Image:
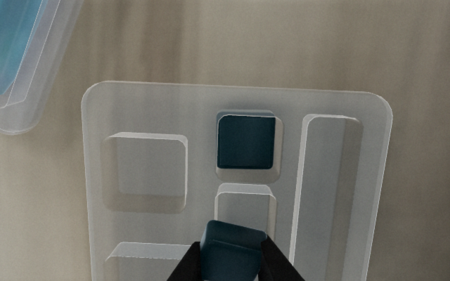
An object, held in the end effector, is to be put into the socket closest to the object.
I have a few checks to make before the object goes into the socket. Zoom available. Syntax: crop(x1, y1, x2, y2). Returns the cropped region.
crop(150, 101, 330, 281)
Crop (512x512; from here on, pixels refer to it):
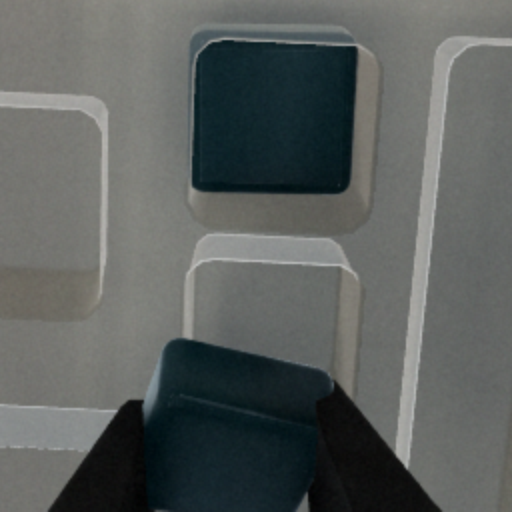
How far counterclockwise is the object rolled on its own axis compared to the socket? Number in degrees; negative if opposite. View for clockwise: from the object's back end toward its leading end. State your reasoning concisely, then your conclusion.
Across its leading end, its midline runs from [147, 385] to [308, 419]
Matched to the socket, that would run from [145, 398] to [312, 406]
So it's rolled about 13° clockwise
Final answer: -13
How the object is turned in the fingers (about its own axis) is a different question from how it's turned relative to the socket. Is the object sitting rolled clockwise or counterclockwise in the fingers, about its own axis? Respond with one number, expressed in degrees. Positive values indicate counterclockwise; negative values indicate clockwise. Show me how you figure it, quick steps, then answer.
Across its leading end, its midline runs from [147, 385] to [308, 419]
Square in the fingers, that would run from [145, 401] to [312, 403]
So it's rolled about 17° clockwise
Final answer: -17
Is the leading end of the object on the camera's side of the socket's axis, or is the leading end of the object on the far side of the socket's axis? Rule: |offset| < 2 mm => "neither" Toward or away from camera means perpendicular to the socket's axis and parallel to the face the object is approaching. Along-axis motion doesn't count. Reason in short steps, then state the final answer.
Leading end at [228, 402], socket at [269, 349]
Gap along the axis ≈ 6.3 mm
Pushed straight in, it lands at [229, 375]
Its miss has a component of 25.0 px away from the camera
Scale that way ≈ 7.17 px/mm
Offset = 25.0 / 7.17 = 3.5 mm
Final answer: far side
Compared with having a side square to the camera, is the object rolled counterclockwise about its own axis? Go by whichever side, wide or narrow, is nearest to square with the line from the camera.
no
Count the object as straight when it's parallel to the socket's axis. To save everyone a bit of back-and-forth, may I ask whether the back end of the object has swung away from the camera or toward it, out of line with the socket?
Away
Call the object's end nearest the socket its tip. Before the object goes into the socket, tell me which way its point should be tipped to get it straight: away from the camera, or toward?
Away
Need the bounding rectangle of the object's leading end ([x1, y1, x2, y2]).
[128, 326, 336, 469]
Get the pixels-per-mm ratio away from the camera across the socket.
7.2
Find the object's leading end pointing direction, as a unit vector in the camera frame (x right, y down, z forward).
[0.03, -0.53, 0.85]
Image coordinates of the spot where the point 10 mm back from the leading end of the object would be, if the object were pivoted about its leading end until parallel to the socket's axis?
[228, 451]
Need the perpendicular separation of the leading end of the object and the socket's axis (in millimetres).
6.3 mm
